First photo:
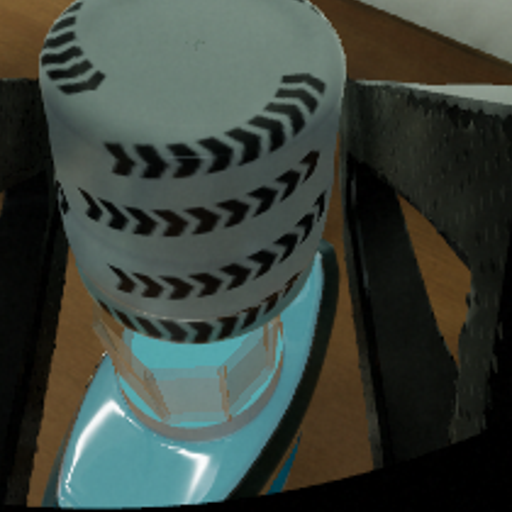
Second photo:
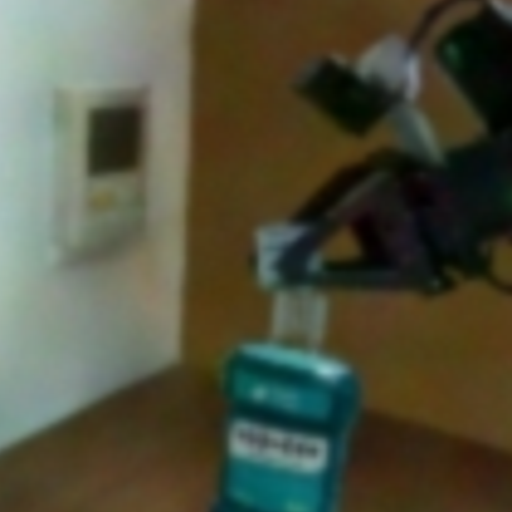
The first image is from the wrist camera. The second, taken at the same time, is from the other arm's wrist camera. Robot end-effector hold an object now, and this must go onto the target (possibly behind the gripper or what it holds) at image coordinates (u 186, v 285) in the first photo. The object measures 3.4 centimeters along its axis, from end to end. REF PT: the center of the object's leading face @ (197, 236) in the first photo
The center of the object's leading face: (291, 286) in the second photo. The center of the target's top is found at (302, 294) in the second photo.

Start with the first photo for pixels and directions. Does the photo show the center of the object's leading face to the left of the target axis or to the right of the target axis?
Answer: right

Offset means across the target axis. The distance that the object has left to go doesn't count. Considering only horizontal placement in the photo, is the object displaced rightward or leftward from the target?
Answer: It's displaced rightward.

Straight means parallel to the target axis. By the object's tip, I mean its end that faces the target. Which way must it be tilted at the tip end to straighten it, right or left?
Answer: right

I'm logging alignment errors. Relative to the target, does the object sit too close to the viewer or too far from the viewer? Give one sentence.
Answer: It sits too far from the viewer.

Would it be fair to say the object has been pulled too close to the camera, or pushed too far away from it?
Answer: pushed

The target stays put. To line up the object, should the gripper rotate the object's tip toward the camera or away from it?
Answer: Rotate the tip 8.3° away from the camera.

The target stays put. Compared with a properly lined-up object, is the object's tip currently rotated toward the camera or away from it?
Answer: The tip is rotated 8.3° toward the camera.
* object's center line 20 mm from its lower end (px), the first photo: (196, 135)
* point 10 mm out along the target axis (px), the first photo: (180, 254)
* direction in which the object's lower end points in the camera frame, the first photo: [-0.07, 0.70, 0.71]
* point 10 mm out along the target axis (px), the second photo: (303, 277)
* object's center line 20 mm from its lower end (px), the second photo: (289, 251)
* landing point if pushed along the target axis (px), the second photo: (291, 292)
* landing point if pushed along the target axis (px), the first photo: (199, 247)

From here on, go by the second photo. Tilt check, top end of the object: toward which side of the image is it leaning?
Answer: Left
